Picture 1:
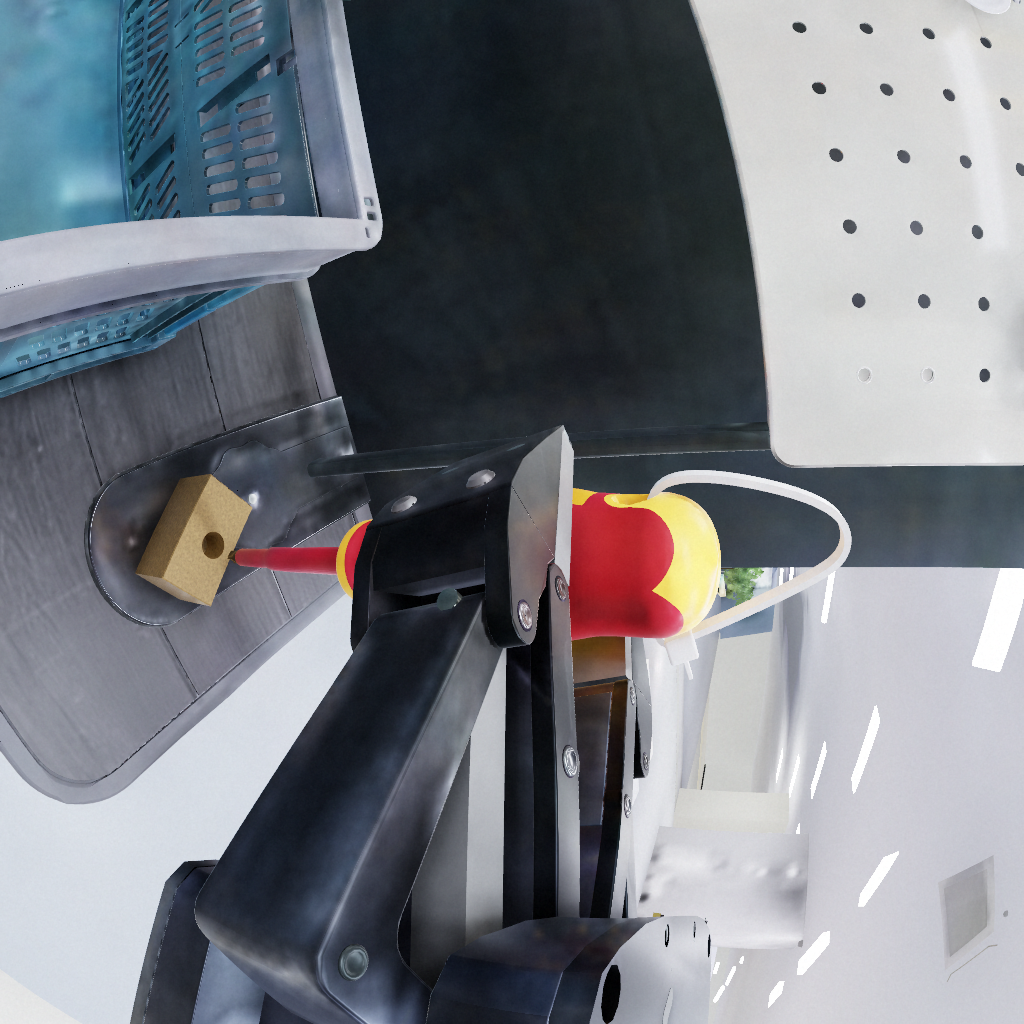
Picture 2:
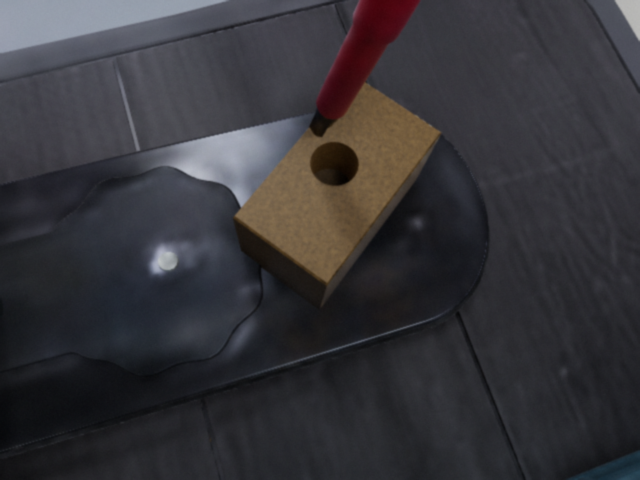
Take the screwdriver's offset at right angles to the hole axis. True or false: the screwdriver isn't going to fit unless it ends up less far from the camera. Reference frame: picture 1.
True
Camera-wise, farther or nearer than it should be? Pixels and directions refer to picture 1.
Farther
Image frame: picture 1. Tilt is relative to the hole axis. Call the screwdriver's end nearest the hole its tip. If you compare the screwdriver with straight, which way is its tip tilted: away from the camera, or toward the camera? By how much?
Away from the camera, 11 degrees
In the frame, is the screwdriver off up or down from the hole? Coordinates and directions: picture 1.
down
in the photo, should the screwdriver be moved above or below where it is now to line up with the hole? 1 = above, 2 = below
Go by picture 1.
1
